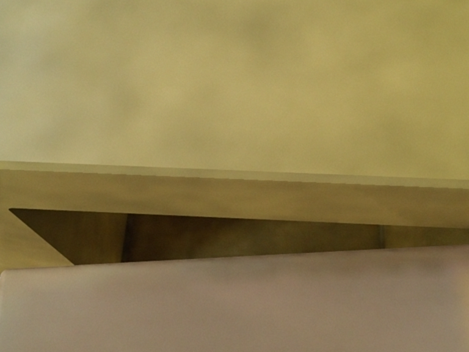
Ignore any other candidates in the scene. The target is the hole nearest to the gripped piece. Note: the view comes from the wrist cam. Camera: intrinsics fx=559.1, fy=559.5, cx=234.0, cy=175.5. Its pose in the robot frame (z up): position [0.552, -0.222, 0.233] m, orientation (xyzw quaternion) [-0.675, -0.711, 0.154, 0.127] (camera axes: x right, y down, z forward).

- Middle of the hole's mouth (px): [249, 275]
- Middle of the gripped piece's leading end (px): [242, 301]
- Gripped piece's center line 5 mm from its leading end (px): [244, 331]
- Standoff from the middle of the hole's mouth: 4.7 mm
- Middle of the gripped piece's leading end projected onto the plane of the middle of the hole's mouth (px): [244, 273]
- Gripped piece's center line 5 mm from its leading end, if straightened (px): [241, 331]
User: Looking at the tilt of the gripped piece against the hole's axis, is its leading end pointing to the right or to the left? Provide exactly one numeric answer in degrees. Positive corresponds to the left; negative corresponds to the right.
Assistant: +6
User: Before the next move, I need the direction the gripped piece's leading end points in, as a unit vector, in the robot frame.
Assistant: [-0.99, -0.10, 0.00]
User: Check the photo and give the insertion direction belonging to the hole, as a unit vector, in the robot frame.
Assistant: [-1.00, 0.00, 0.00]
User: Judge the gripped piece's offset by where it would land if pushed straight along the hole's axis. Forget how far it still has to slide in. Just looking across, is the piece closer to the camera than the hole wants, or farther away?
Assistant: closer
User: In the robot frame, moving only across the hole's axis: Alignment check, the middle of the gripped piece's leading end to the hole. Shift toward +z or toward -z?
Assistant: -z
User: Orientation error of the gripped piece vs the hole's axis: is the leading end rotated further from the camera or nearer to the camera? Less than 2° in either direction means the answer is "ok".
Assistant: ok
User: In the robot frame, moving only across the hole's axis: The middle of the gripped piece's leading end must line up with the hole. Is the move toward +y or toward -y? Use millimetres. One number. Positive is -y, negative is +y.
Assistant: -1.0
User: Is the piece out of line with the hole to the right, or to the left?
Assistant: left
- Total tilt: 6°
